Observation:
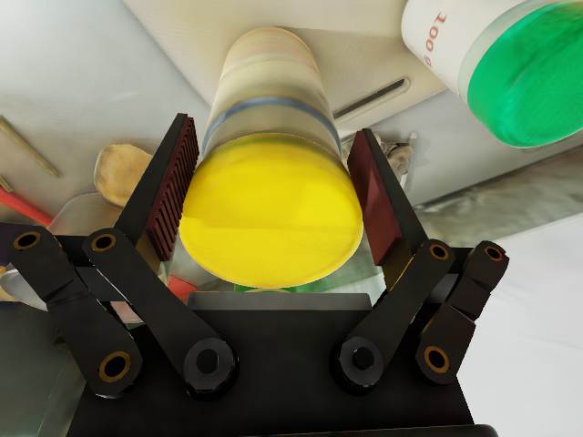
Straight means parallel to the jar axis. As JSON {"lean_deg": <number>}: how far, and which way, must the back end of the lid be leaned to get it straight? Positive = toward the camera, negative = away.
{"lean_deg": -3}
